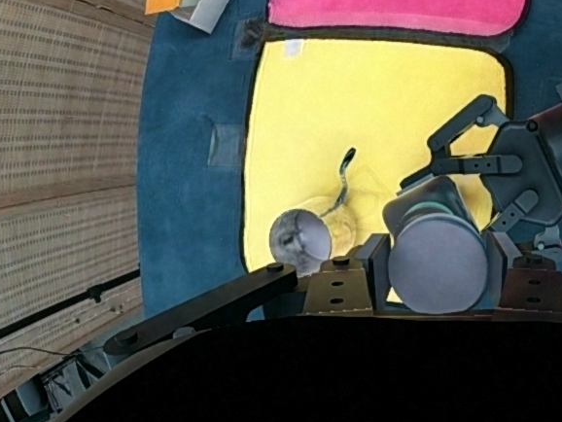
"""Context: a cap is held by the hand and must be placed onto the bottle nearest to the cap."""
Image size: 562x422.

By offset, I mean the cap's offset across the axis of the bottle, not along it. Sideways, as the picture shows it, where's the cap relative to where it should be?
Too far right
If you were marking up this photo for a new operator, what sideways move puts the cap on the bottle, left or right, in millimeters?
Left, 7 mm
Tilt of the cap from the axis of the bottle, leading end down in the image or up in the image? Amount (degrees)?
Down, 2°
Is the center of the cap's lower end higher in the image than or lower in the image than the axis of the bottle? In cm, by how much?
Higher, 0.2 cm
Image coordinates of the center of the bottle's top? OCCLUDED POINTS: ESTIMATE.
(425,248)
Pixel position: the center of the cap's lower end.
(439,258)
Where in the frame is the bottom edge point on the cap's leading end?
(439,302)
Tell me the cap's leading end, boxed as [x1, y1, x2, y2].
[393, 212, 485, 302]
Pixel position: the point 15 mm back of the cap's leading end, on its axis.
(438,266)
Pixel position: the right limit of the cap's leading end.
(485,258)
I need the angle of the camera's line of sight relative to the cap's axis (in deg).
12°
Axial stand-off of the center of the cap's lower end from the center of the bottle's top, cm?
Unclear from nearly end-on: about 2.4 to 4.3 cm. A side view would help.
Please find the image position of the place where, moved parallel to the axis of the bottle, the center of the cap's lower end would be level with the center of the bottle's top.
(440,245)
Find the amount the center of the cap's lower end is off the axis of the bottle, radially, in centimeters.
0.8 cm
